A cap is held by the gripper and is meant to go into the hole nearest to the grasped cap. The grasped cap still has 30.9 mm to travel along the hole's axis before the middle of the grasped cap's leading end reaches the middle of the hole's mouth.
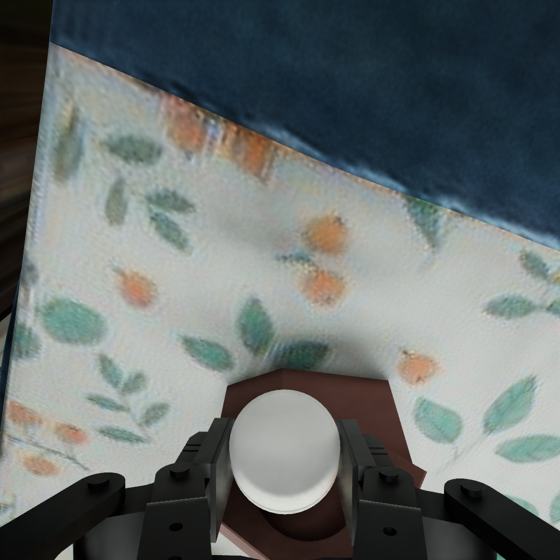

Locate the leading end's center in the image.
(284, 454)
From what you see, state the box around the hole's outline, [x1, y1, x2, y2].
[253, 431, 361, 540]
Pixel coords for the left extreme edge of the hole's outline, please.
(253, 482)
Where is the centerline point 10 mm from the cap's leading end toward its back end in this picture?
(284, 444)
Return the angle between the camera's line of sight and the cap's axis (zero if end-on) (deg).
17°
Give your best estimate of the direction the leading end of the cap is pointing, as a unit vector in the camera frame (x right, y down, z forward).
[0.02, 0.64, 0.77]
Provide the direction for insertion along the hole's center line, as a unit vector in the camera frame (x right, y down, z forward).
[0.05, 0.75, 0.66]
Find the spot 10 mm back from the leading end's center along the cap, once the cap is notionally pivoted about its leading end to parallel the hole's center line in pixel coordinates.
(283, 439)
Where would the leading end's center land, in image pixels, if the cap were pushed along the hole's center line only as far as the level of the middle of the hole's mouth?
(287, 490)
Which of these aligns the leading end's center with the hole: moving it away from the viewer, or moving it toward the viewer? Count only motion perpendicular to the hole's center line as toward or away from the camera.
Away
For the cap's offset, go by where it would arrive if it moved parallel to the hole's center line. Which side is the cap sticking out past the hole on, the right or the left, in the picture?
left
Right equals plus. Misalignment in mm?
-7.8 mm
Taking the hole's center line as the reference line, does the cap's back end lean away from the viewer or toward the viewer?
Toward
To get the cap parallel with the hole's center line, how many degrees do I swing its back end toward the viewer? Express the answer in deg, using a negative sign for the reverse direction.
-9
